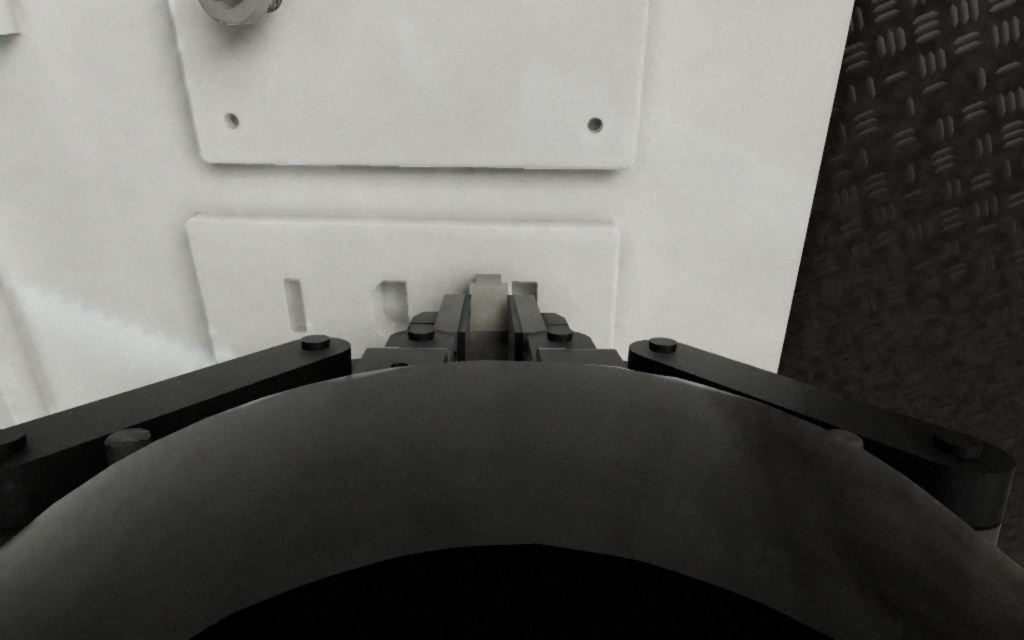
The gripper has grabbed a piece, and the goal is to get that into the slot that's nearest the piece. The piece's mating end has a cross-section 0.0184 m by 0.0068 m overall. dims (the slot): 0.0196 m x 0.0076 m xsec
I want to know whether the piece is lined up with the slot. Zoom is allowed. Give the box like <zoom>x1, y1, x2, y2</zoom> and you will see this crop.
<zoom>400, 230, 570, 400</zoom>
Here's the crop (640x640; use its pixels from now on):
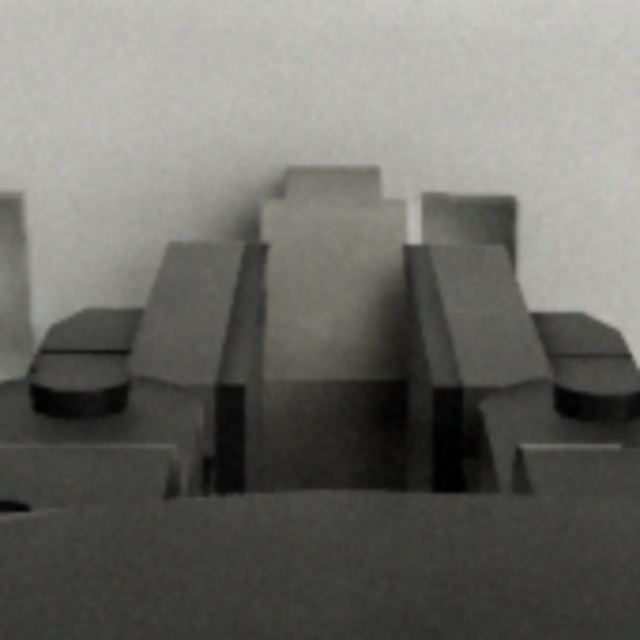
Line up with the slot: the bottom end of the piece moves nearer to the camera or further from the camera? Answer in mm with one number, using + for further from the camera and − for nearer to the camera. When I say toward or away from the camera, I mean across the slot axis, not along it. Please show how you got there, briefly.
Leading end at (333, 284), slot at (463, 318)
Gap along the axis ≈ 1.0 mm
Pushed straight in, it lands at (334, 278)
Its miss has a component of 18.1 px nearer to the camera
Scale that way ≈ 12.31 px/mm
Offset = 18.1 / 12.31 = 1.5 mm
Answer: 1.5
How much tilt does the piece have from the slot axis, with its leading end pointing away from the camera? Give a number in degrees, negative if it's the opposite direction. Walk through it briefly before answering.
If it were straight, the piece would be seen about 25° from end-on
It's seen about 24° from end-on
Its tail end leans 25 - 24 = 1° nearer to the camera, so its leading end points further from the camera
Answer: 1
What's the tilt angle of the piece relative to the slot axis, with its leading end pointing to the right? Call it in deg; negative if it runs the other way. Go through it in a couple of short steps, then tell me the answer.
Leading end at (333, 284)
20 mm back along its center line: (335, 408)
If it were straight, that would be at (305, 410)
The difference has a component of 29.6 px to the right
At about 15.23 px/mm, that's 29.6 / 15.23 = 1.9 mm
Its tail end leans asin(1.9 / 20) = 5° that way, so its leading end points to the left
Answer: -5
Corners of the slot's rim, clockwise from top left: (412, 194), (517, 196), (512, 436), (412, 433)
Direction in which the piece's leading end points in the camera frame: [-0.04, -0.43, 0.90]
